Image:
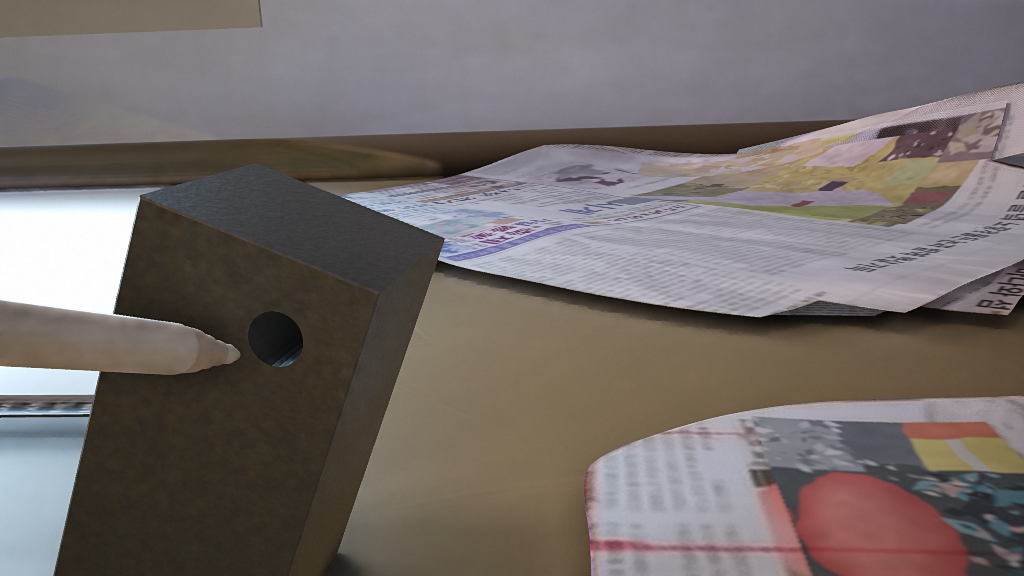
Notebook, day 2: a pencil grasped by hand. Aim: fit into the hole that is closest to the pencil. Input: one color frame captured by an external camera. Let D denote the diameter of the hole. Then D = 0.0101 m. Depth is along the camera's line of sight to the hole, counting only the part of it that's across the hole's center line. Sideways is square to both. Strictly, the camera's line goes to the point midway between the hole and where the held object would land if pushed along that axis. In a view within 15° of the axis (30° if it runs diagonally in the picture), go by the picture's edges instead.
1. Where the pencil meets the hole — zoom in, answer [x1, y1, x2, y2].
[70, 240, 330, 500]
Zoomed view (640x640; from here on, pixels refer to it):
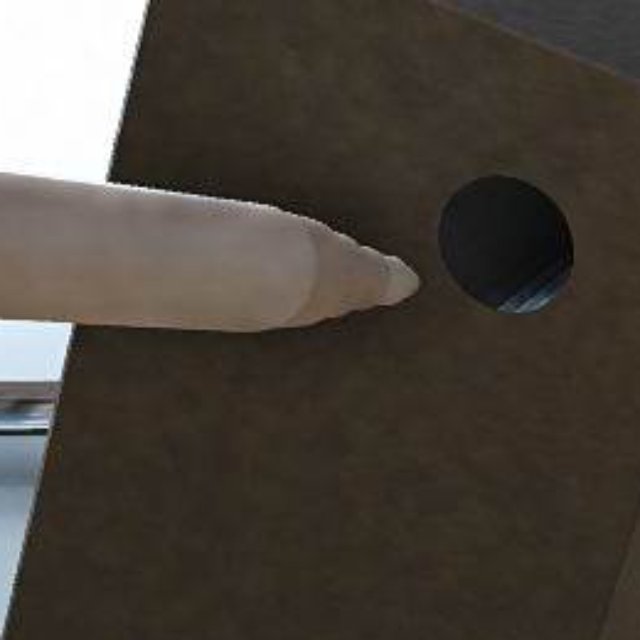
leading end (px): [411, 283]
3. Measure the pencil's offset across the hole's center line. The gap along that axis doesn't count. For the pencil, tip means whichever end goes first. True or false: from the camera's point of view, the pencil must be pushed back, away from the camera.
False
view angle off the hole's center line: 30.6°
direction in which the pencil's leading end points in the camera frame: [0.25, 0.13, 0.96]
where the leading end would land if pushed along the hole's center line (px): [428, 271]
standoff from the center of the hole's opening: 3 mm
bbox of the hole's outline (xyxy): [438, 175, 573, 312]
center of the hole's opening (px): [505, 244]
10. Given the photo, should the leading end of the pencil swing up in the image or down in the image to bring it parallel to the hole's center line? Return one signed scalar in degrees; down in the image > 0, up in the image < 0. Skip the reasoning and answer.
-20.7
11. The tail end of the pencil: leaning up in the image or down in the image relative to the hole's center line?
up
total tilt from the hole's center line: 22.4°
